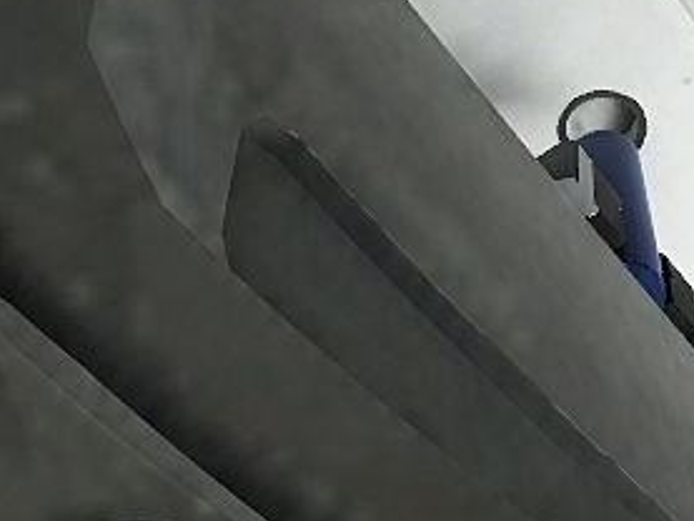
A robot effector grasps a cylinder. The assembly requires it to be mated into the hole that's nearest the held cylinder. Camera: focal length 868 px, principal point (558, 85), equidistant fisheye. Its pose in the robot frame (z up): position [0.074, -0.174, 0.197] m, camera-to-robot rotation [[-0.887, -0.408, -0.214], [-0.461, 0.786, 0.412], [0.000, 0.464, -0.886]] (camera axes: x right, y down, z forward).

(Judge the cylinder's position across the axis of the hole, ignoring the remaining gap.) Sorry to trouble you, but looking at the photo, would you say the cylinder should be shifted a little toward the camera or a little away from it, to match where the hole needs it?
away
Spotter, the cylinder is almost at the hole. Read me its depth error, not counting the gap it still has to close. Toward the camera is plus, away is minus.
+4.7 mm
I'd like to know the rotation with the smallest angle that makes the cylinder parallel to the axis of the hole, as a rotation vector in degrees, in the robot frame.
[-4, -2, 0]
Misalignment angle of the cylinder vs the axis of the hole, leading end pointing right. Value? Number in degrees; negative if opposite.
-1
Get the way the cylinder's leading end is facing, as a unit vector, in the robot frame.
[-0.03, 0.08, -1.00]
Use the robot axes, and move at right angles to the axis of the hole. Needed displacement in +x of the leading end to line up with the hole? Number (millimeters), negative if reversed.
-3.0
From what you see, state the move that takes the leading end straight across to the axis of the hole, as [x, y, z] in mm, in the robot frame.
[-3.0, 3.6, 0.0]
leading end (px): (602, 162)
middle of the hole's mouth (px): (602, 129)
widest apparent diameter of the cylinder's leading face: 74 px
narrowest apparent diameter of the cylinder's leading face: 65 px
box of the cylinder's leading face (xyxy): [565, 128, 639, 194]
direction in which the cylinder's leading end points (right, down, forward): [-0.01, -0.39, 0.92]
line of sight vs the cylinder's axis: 28 deg
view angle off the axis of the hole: 31 deg
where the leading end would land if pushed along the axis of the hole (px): (598, 113)
